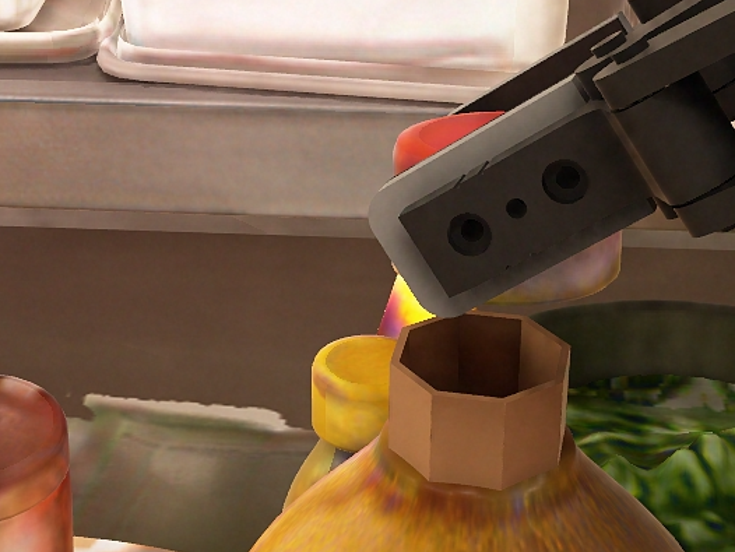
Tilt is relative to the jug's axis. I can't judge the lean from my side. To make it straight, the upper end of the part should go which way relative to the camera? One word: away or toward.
toward

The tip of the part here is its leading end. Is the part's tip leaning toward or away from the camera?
It's leaning toward the camera.

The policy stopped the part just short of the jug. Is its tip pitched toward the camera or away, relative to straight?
Its tip is pitched toward the camera.

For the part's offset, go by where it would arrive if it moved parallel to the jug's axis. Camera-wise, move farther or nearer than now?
Farther

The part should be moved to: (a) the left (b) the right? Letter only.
a

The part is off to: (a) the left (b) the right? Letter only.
b

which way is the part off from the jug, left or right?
right
